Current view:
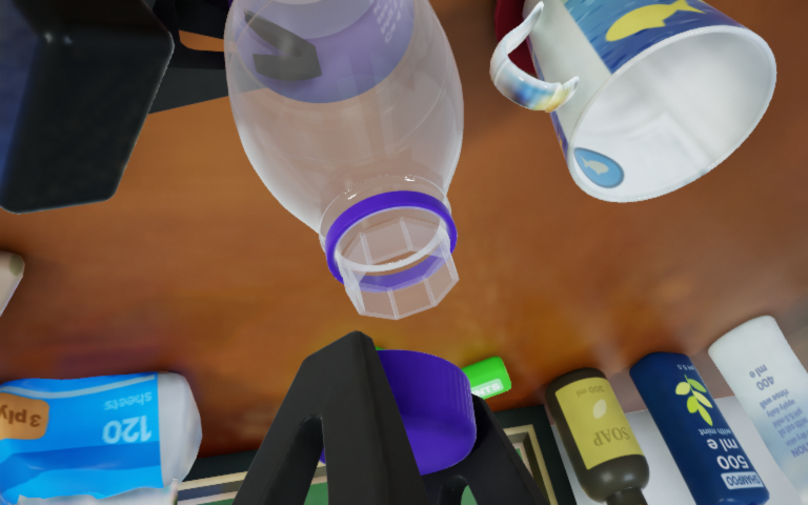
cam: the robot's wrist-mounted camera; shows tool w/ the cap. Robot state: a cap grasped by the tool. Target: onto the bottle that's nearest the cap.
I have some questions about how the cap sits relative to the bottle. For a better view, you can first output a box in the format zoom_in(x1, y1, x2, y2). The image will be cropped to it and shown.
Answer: zoom_in(230, 185, 550, 505)
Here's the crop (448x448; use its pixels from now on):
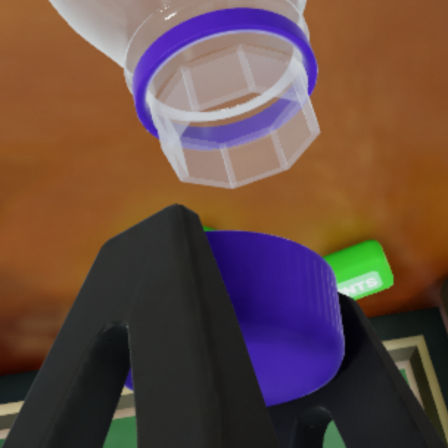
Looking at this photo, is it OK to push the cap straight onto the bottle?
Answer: No. Swing the cap's back end 12 degrees right, pivoting on its leading end. Move the cap 8 mm right. Then push it straight on.
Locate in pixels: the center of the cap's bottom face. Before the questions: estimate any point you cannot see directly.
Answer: (225, 287)
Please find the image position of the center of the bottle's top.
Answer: (242, 141)
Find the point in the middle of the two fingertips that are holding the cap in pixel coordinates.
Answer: (235, 267)
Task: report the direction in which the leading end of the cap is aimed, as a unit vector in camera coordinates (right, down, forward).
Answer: [-0.02, -0.77, 0.64]
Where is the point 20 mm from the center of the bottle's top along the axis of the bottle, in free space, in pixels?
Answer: (276, 255)
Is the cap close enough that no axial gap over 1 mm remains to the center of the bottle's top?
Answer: No
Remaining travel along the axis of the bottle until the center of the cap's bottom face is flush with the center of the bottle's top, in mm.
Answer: 23 mm
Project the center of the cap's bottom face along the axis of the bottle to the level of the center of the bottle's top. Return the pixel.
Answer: (192, 152)
